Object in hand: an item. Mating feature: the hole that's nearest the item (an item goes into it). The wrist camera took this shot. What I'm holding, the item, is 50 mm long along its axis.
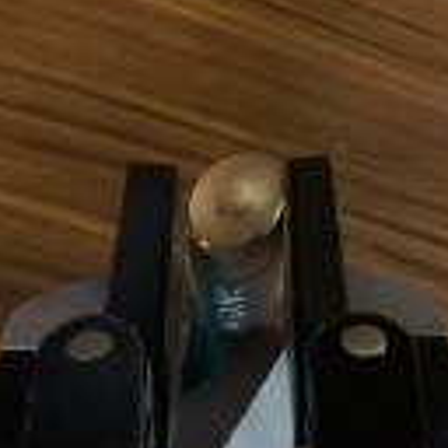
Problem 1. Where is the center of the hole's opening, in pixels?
(175,359)

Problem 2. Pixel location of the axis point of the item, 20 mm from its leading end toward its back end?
(236,261)

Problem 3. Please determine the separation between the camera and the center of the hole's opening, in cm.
21.6 cm

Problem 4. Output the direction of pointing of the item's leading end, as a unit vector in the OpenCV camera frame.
[-0.05, 0.48, 0.87]

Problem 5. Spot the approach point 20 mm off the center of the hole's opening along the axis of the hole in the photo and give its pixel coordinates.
(168,284)

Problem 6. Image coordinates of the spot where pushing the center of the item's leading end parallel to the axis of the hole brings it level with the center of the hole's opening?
(238,313)

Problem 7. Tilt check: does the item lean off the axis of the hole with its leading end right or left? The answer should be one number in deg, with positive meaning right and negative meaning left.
1.0

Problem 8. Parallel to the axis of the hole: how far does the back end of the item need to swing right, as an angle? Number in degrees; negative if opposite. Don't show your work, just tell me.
1.0

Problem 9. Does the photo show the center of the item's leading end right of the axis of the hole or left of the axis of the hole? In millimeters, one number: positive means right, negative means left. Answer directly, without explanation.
11.3

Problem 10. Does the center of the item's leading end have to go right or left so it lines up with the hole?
Left

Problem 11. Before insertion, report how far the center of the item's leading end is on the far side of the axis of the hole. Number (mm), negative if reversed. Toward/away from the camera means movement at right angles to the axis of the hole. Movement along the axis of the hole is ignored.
8.2

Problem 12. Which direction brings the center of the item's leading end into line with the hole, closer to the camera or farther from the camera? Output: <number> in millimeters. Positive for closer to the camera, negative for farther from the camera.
8.2

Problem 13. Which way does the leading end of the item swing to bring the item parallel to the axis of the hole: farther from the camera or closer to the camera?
Closer

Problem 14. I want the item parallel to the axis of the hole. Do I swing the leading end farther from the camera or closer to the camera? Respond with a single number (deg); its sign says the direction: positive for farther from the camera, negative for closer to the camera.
-22.8
